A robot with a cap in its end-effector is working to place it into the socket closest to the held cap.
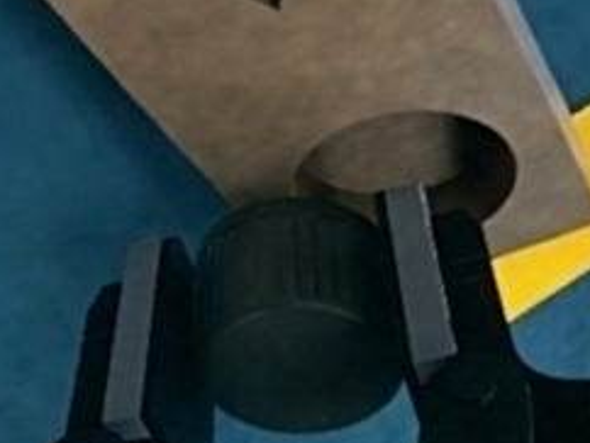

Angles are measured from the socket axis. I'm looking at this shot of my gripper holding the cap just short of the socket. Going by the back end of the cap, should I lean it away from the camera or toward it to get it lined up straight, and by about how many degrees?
Away from the camera, 11.1°
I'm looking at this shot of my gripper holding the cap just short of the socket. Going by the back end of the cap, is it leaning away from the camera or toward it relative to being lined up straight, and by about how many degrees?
Toward the camera, 11.1°
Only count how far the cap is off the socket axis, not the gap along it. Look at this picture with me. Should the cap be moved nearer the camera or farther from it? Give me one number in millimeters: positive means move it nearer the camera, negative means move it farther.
+1.2 mm
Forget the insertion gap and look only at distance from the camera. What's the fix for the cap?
Move it toward the camera.
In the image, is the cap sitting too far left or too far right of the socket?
Left
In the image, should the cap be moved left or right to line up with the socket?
Right
